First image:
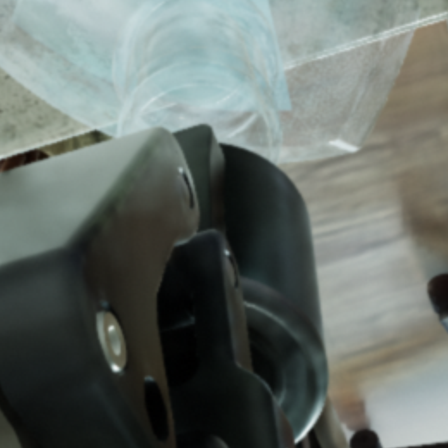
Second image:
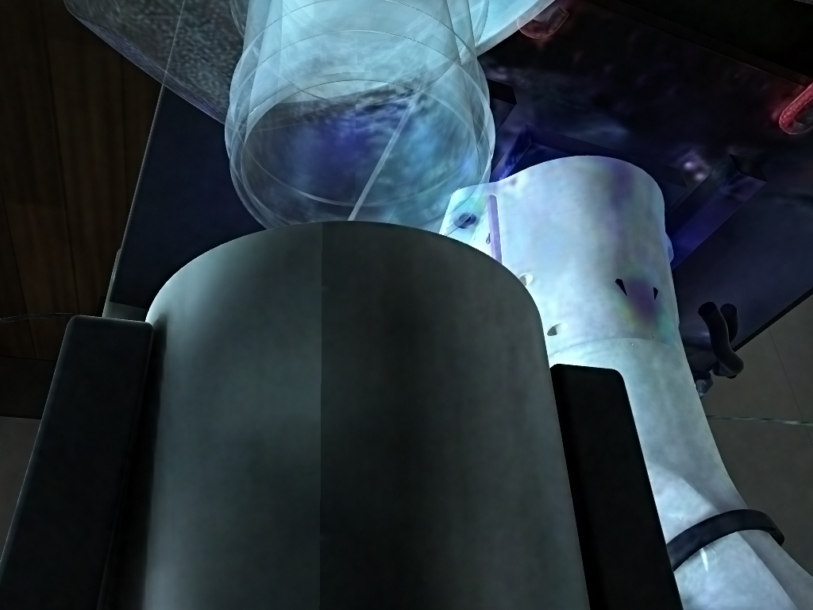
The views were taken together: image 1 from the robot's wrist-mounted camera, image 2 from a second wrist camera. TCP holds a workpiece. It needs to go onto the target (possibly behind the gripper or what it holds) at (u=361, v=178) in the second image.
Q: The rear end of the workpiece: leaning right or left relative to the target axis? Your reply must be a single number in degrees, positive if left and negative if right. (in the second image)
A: -1
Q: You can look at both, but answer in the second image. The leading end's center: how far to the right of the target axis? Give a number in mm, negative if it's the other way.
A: -2
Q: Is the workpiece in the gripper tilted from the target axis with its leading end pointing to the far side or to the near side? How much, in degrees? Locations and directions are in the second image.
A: 1° to the far side
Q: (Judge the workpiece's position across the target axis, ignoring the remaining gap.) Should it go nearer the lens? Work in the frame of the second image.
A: No
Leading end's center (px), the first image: (202, 237)
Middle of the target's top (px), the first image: (200, 152)
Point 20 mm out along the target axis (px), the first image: (202, 203)
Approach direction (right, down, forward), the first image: [0.00, -0.51, 0.86]
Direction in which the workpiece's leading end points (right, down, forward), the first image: [0.02, -0.50, 0.87]
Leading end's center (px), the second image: (347, 350)
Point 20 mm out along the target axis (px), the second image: (362, 296)
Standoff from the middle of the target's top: 29 mm
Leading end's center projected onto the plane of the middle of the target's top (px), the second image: (348, 171)
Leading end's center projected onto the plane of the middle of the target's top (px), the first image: (199, 161)
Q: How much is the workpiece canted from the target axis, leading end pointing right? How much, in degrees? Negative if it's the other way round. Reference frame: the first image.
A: 1
